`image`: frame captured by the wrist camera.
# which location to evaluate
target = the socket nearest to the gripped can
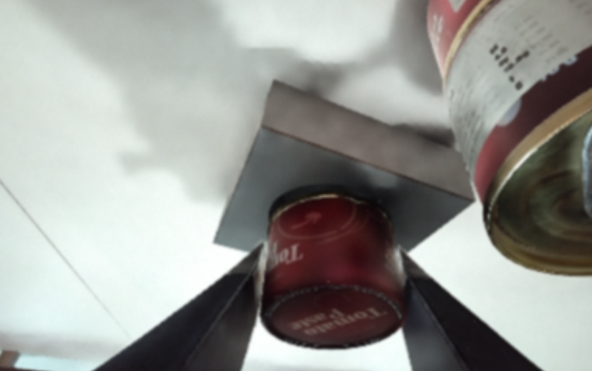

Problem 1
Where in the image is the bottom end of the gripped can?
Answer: [330, 232]
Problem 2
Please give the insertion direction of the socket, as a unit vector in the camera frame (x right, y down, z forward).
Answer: [0.06, -0.72, 0.69]
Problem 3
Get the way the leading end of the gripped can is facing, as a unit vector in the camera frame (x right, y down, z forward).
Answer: [-0.01, -0.65, 0.76]
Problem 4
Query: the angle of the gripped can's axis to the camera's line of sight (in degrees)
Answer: 53
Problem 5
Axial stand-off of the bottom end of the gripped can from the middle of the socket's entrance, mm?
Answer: 5 mm
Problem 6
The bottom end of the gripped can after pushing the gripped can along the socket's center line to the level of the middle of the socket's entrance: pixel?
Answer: [330, 223]
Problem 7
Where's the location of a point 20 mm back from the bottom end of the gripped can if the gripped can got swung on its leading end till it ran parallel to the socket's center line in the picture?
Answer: [328, 276]
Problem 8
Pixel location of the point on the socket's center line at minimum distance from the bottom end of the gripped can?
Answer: [329, 232]
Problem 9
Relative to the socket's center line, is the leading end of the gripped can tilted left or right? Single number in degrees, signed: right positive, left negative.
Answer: -4
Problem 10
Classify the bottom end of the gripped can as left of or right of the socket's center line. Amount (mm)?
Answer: 1 mm right
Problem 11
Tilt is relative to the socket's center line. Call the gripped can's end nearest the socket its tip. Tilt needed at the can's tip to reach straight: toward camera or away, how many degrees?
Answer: Toward, 6°
